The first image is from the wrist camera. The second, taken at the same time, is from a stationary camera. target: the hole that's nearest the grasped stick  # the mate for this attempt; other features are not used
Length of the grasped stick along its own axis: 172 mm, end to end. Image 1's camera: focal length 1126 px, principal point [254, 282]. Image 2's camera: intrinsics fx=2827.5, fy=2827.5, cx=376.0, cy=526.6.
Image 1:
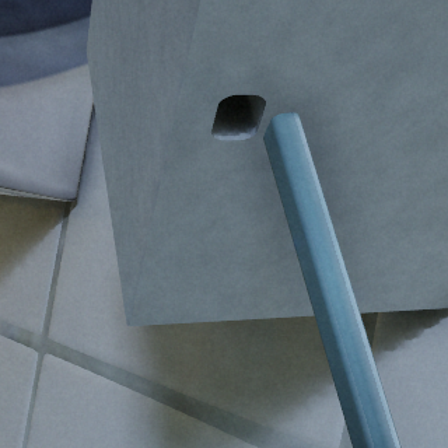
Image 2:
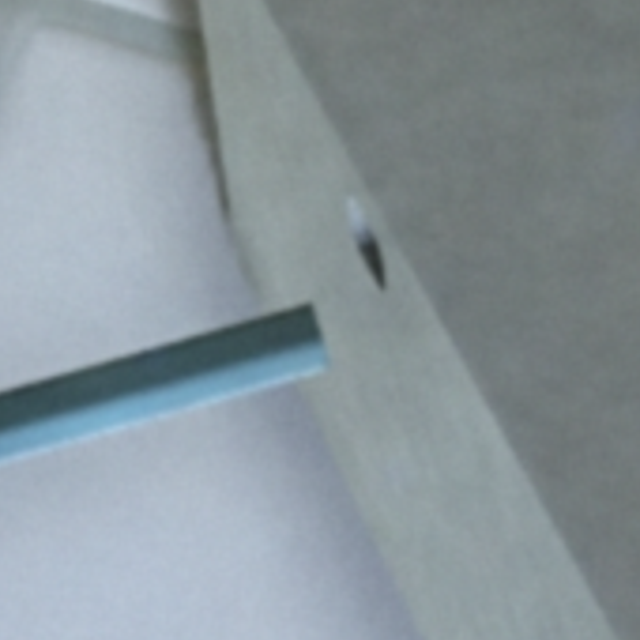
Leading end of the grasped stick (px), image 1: [281, 127]
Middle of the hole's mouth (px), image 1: [238, 118]
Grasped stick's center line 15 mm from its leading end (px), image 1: [328, 285]
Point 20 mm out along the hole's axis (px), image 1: [282, 307]
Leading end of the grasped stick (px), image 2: [321, 335]
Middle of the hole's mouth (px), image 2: [366, 243]
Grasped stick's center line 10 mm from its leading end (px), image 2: [165, 380]
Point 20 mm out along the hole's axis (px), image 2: [60, 341]
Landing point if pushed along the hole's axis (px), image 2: [393, 311]
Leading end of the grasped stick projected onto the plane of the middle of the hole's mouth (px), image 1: [270, 85]

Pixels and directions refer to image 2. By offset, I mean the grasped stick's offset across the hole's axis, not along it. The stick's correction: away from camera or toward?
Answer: Away from the camera.

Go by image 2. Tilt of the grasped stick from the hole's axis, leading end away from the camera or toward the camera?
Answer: Toward

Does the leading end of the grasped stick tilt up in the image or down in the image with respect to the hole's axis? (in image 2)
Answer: Down

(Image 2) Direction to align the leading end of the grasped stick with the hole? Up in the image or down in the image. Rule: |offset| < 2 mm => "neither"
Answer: Up

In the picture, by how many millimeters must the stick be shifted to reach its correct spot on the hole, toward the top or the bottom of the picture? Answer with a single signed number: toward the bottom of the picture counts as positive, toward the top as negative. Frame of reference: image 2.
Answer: -4.5 mm

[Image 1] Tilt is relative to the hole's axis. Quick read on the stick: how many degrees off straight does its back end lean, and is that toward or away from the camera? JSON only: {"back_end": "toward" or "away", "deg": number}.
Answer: {"back_end": "away", "deg": 9}

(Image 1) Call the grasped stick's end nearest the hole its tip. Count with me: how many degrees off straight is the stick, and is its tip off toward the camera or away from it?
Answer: 9 degrees, toward the camera.
